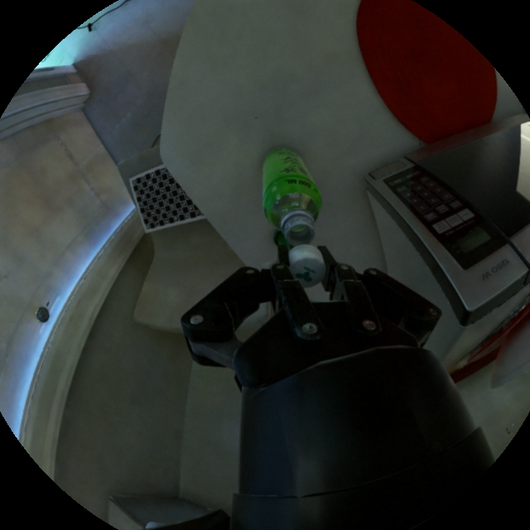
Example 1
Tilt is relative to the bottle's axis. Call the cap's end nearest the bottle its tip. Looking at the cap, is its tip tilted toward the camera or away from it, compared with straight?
away
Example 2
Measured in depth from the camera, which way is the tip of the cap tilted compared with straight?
Away from the camera
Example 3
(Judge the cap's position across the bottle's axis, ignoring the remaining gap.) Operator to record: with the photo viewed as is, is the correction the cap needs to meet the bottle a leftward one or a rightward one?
Rightward
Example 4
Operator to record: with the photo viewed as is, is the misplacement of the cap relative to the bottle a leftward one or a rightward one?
Leftward
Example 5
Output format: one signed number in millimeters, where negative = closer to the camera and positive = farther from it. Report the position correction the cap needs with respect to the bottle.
-3.7
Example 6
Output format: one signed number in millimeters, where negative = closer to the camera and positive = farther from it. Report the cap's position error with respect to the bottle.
3.7
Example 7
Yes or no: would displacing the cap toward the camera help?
Yes
